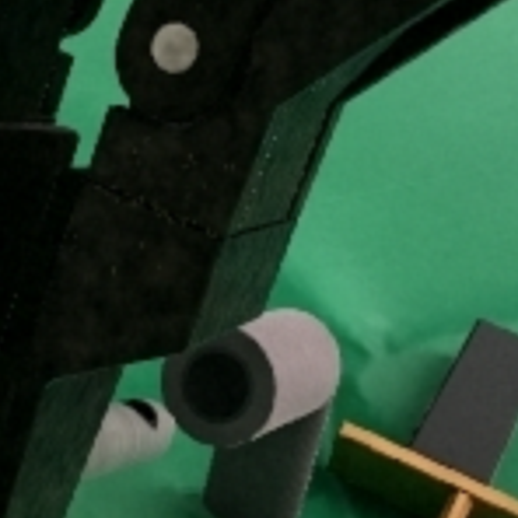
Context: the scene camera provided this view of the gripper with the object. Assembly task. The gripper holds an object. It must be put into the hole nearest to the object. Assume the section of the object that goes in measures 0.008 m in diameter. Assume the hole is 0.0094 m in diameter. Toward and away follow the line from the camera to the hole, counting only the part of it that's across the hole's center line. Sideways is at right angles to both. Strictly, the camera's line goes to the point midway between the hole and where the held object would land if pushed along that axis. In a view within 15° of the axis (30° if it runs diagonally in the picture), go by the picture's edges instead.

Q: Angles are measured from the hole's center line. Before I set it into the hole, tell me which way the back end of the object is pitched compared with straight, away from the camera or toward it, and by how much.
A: Toward the camera by 2.4°
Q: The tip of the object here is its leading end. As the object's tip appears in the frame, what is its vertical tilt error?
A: Tip tilted down
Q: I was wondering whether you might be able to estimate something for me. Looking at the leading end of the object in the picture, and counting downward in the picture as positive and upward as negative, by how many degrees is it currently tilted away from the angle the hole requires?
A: +2.6°
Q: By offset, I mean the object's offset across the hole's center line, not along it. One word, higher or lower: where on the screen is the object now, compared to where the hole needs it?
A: lower
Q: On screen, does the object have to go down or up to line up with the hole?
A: Up
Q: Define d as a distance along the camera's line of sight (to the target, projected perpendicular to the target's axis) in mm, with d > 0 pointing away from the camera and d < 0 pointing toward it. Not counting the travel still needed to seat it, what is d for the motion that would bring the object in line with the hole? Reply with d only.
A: -3.0
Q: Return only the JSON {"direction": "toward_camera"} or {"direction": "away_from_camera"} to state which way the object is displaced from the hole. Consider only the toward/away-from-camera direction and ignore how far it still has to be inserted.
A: {"direction": "away_from_camera"}
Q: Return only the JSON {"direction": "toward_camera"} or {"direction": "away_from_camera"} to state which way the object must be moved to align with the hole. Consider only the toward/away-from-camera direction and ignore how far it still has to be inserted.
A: {"direction": "toward_camera"}
